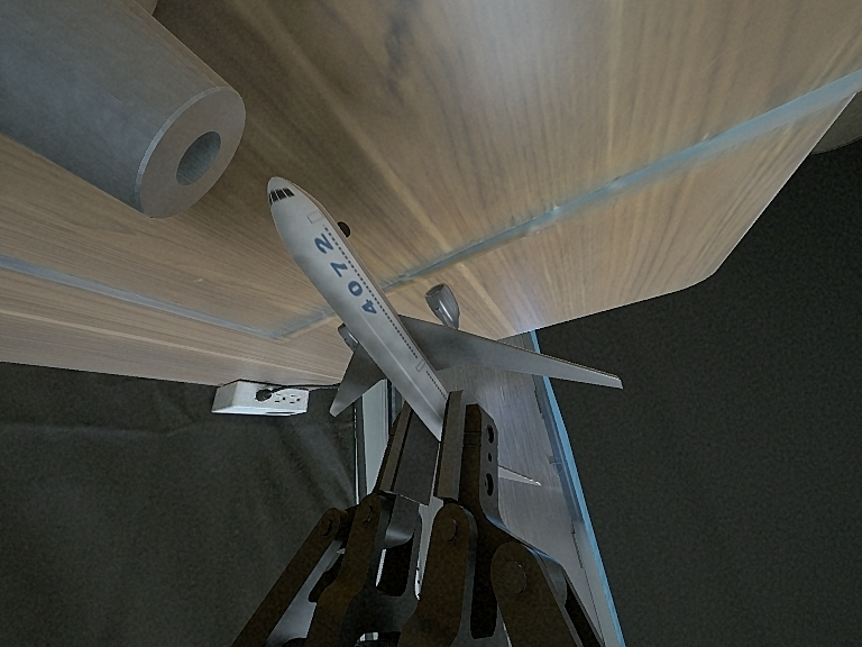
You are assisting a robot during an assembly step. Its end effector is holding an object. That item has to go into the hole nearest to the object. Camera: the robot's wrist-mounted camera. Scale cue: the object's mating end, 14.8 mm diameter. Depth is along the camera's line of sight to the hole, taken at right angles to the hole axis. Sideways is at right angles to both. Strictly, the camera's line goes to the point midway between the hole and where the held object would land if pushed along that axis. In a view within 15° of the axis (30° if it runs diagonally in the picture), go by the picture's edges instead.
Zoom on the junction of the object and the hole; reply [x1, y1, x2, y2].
[90, 0, 470, 380]
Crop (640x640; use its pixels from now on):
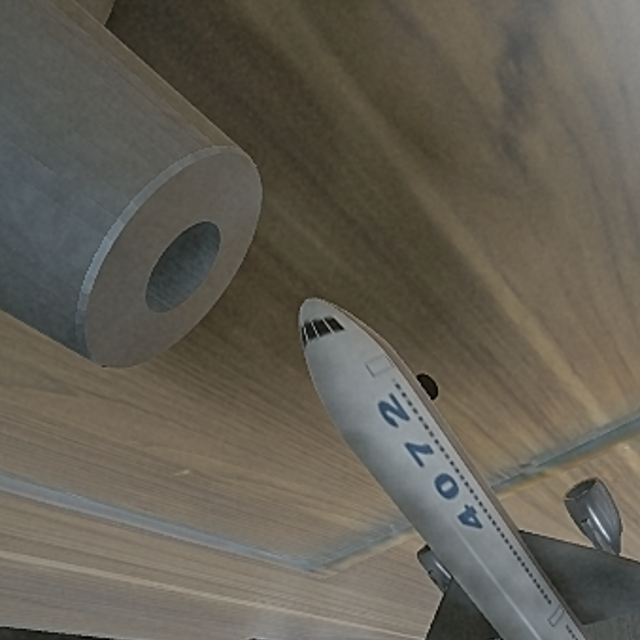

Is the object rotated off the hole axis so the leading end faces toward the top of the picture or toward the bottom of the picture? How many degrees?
up, 21°

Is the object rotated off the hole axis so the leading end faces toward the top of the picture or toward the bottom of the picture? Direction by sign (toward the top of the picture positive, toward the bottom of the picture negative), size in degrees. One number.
21

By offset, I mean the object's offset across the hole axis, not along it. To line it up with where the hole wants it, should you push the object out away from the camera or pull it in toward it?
Push out
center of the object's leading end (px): (306, 299)
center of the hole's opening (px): (185, 268)
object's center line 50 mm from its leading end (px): (480, 543)
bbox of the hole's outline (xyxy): [145, 221, 220, 312]
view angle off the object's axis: 74°
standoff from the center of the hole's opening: 14.0 mm
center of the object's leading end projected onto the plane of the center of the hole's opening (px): (209, 222)
